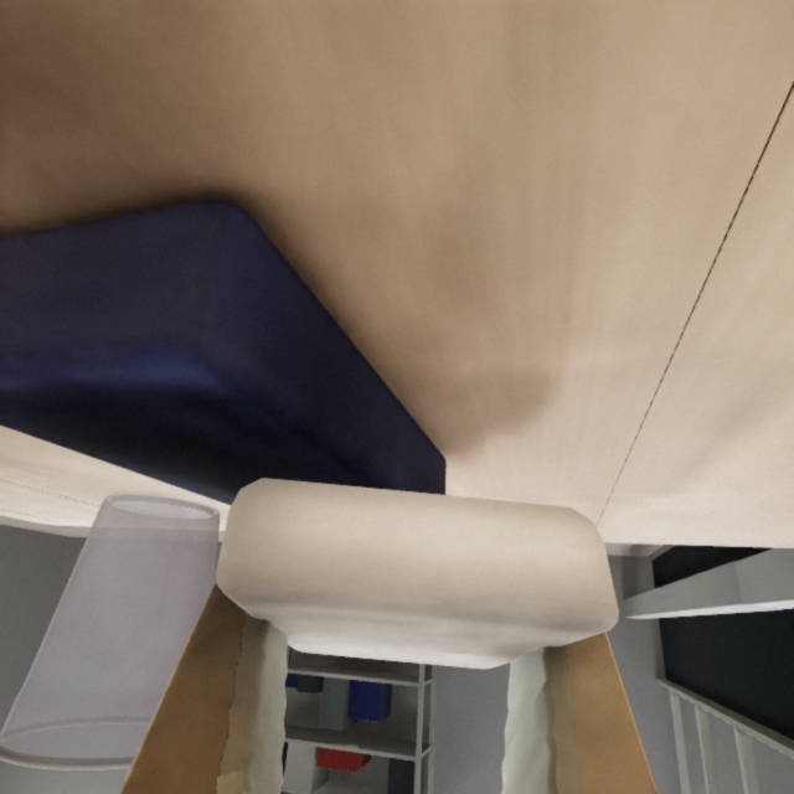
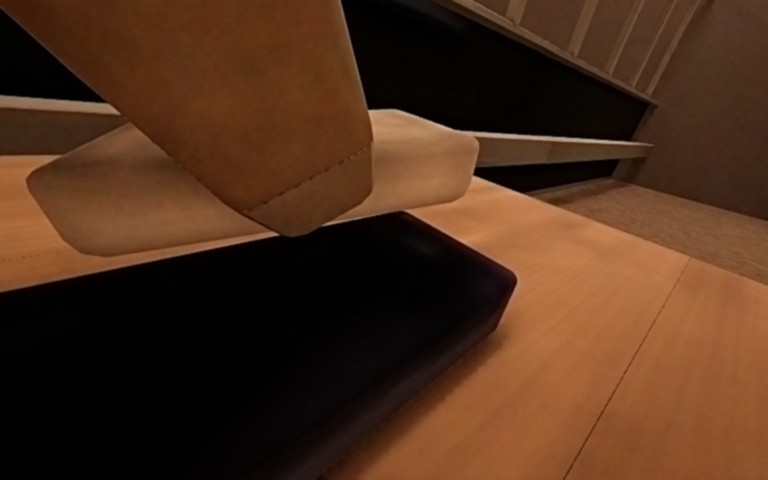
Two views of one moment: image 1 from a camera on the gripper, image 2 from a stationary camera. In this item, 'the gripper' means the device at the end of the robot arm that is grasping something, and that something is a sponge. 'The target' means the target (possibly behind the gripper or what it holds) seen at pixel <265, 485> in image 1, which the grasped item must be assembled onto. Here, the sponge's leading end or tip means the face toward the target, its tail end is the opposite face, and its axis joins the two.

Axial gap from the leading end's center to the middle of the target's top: 13 mm
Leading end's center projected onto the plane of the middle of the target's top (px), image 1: (406, 498)
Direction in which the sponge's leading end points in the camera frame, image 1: [0.08, -0.85, 0.52]
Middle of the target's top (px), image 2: (301, 287)
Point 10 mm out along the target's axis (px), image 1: (259, 526)
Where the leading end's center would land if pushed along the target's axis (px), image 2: (299, 226)
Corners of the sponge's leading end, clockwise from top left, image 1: (255, 470), (582, 500), (482, 597), (308, 581)
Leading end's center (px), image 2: (300, 190)
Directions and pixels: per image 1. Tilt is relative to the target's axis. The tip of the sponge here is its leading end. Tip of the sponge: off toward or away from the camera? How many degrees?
Away, 8°
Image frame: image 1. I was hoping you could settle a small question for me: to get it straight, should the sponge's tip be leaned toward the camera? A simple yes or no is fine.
Yes
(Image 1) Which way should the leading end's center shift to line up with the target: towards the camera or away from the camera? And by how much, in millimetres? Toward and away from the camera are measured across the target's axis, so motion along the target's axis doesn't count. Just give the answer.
Towards, 1 mm
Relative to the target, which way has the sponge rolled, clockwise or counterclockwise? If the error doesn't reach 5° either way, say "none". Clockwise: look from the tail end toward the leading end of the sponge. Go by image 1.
Clockwise
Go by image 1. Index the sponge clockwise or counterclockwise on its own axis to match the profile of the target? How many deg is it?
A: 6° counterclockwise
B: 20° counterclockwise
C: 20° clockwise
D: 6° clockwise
B
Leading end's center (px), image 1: (403, 553)
